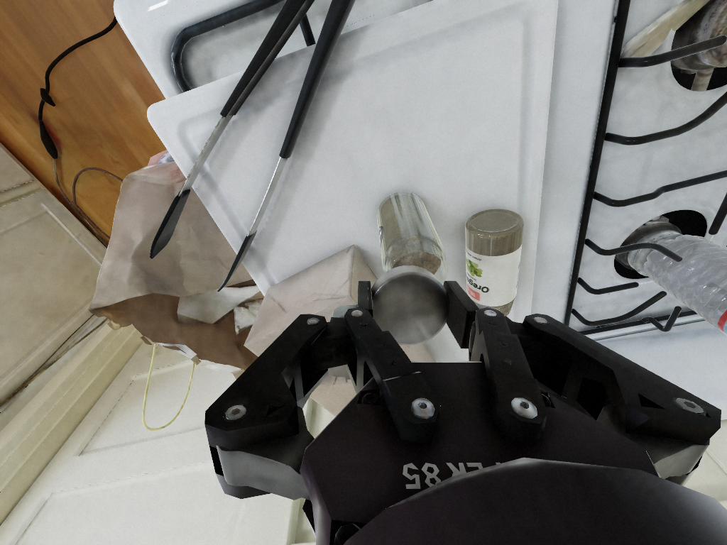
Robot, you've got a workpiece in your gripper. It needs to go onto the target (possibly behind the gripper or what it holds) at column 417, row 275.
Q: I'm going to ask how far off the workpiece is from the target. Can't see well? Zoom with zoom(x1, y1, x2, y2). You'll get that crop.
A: zoom(330, 220, 490, 380)
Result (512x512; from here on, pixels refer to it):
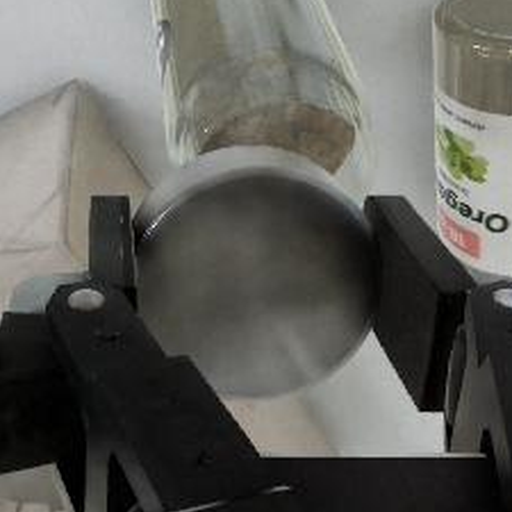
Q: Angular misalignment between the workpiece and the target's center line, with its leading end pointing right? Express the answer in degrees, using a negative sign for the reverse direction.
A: -6
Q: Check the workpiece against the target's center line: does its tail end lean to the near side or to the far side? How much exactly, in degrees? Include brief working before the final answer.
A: If it were straight, the workpiece would be seen about 43° from end-on
It's seen about 25° from end-on
Its tail end leans 43 - 25 = 18° to the near side, so its leading end points to the far side
=> 18 deg to the near side
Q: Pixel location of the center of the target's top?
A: (279, 176)
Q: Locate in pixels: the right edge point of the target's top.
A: (377, 154)
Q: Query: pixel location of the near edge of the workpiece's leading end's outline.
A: (212, 149)
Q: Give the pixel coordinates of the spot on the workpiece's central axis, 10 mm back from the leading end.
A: (253, 283)
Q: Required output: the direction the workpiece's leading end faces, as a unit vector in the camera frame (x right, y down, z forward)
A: [-0.03, -0.29, 0.96]
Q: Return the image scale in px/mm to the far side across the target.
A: 3.9
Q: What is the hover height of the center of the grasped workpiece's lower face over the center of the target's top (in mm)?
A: 21.4
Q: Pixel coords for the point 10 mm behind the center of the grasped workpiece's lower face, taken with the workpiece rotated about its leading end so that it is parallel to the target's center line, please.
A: (251, 300)
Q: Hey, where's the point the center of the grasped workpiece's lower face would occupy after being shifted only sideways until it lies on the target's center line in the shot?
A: (299, 247)
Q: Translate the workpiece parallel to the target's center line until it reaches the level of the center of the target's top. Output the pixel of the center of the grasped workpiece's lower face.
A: (229, 189)
